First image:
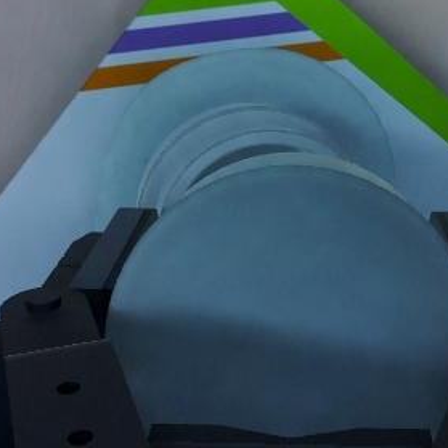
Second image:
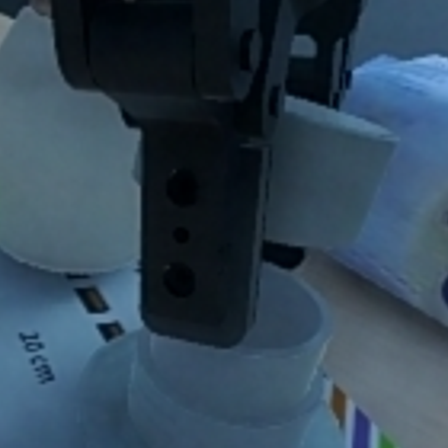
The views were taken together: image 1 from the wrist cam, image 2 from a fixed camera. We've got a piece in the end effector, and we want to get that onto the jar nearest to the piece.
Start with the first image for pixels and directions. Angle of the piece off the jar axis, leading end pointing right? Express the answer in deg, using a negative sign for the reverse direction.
+11

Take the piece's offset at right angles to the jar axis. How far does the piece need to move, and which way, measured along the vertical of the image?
6.8 mm toward the top

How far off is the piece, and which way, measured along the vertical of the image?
6.8 mm toward the bottom
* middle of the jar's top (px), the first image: (269, 241)
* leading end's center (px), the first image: (291, 310)
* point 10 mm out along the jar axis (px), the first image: (277, 252)
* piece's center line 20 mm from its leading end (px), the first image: (291, 347)
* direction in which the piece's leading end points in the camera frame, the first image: [0.04, -0.12, 0.99]
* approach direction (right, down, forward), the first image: [-0.15, -0.14, 0.98]
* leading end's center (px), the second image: (245, 201)
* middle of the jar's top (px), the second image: (247, 299)
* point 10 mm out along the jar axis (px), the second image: (257, 265)
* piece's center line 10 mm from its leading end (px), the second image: (259, 158)
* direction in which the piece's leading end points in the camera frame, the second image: [-0.25, 0.87, 0.42]
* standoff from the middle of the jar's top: 24.7 mm
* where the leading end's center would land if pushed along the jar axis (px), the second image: (222, 289)
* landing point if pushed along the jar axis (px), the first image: (269, 275)
